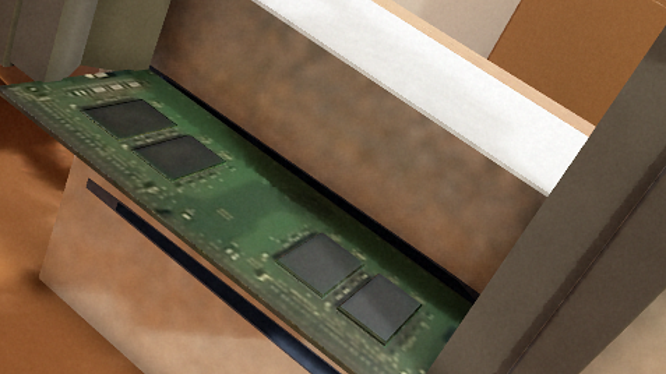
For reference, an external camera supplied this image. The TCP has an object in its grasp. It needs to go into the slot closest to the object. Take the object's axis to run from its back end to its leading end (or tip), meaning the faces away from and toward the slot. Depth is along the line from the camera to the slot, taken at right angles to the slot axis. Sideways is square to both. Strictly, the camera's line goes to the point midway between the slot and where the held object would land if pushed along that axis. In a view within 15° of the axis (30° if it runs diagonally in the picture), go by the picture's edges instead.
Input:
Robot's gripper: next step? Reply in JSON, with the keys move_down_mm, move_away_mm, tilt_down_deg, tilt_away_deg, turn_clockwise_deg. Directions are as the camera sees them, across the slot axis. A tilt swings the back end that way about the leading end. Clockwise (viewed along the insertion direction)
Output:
{"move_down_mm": 1.8, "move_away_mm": 1.5, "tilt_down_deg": -1, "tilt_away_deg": 0, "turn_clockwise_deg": 0}

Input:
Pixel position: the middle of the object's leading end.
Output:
(300, 180)

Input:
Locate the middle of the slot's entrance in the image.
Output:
(312, 187)

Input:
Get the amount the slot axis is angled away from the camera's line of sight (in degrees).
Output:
35

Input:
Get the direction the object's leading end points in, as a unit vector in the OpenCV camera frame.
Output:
[0.43, -0.23, 0.87]

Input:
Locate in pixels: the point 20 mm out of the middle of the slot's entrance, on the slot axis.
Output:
(239, 220)

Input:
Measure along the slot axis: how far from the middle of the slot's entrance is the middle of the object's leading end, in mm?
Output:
5 mm

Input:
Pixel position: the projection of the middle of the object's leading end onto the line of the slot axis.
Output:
(297, 193)

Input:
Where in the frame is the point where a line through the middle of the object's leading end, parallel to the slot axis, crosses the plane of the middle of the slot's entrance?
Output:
(314, 174)

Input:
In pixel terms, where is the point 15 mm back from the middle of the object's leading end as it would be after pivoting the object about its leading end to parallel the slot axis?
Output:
(243, 204)
